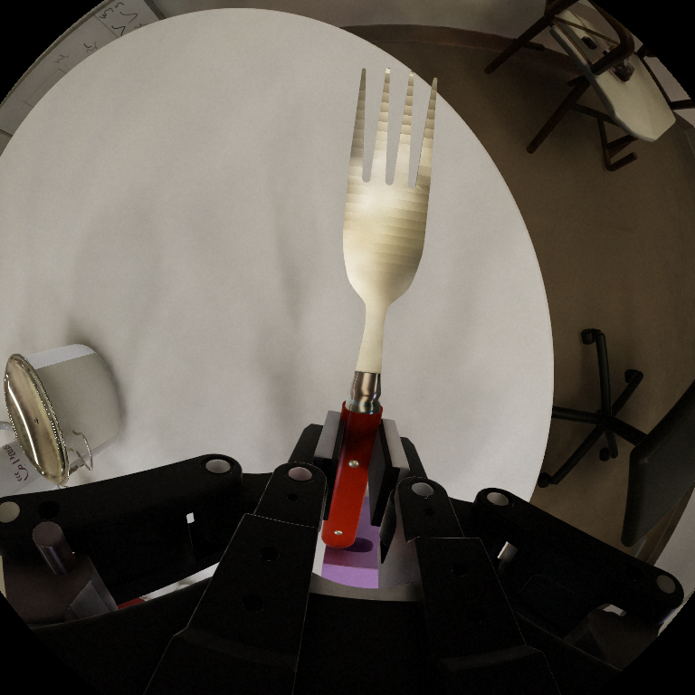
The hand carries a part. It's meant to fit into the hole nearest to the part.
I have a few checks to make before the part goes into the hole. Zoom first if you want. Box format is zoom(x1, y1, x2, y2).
zoom(230, 450, 380, 600)
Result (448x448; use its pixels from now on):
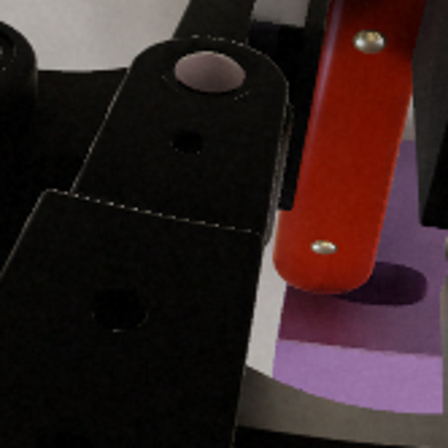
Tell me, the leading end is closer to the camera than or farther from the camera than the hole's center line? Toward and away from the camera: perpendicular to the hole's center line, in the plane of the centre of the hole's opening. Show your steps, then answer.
Leading end at (318, 283), hole at (374, 282)
Gap along the axis ≈ 0.5 mm
Pushed straight in, it lands at (318, 285)
Its miss has a component of 12.2 px closer to the camera
Scale that way ≈ 3.89 px/mm
Offset = 12.2 / 3.89 = 3.1 mm
=> Closer
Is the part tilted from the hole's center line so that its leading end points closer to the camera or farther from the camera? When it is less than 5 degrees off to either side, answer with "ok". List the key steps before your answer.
If it were straight, the part would be seen about 41° from end-on
It's seen about 31° from end-on
Its tail end leans 41 - 31 = 10° closer to the camera, so its leading end points farther from the camera
=> Farther
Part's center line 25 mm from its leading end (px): (331, 207)
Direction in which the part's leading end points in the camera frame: [-0.10, 0.93, 0.35]
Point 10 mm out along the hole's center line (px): (382, 247)
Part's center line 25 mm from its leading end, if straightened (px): (335, 187)
